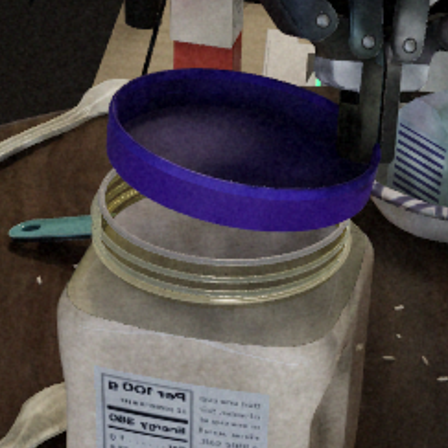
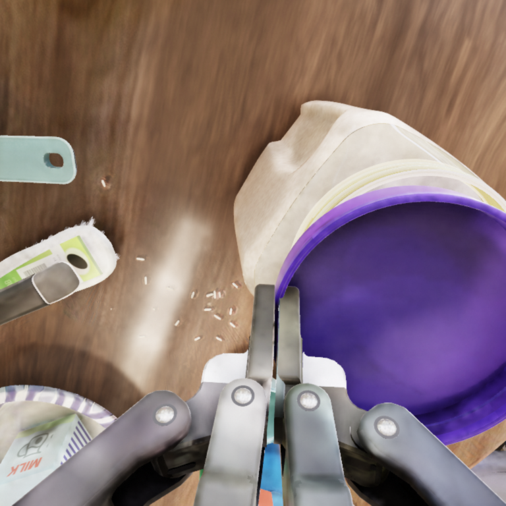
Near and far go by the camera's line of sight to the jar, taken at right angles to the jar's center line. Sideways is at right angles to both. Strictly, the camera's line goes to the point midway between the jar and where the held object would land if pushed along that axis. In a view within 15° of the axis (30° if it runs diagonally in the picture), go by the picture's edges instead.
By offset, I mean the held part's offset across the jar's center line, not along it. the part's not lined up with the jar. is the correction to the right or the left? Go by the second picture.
to the right
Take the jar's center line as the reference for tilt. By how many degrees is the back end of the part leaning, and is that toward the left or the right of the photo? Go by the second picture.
4.4°, toward the left.
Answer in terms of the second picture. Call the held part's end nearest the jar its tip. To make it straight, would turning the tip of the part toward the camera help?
Yes
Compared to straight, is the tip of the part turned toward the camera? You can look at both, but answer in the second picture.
No
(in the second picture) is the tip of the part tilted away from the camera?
yes
